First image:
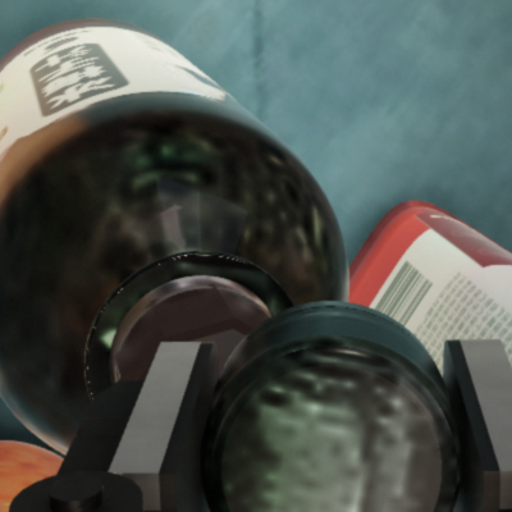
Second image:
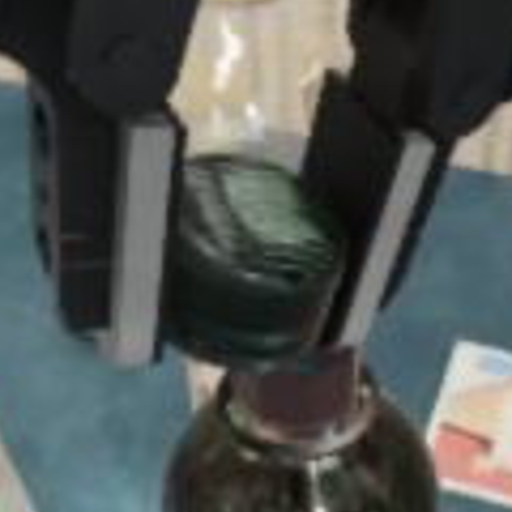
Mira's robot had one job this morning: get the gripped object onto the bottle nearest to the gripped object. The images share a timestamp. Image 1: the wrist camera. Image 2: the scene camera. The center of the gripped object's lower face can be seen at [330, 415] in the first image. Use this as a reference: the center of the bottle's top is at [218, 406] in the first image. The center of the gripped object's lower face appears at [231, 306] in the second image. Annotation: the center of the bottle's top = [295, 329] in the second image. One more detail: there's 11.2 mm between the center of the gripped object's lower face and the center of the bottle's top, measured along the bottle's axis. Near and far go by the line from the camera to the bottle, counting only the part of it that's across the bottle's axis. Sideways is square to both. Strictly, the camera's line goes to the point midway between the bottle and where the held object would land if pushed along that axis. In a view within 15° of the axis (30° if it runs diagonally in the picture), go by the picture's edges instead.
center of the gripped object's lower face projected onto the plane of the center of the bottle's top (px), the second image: [237, 357]
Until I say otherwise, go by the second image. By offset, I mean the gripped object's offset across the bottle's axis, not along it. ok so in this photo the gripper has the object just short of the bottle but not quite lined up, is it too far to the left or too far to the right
too far to the left
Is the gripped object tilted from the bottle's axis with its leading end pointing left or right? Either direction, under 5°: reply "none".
left
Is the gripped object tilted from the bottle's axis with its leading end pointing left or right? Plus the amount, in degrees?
16° left
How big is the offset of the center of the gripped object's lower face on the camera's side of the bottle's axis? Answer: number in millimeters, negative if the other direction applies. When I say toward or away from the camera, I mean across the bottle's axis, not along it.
6.0
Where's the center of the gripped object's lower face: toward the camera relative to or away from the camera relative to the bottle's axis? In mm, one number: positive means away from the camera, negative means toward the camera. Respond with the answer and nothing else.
-6.0
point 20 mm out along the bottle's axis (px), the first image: [250, 474]
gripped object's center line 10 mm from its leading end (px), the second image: [243, 256]
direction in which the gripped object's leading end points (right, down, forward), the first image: [0.02, -0.11, 0.99]
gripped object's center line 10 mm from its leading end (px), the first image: [330, 443]
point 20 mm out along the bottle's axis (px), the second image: [292, 234]
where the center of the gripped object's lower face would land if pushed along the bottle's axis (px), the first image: [307, 381]
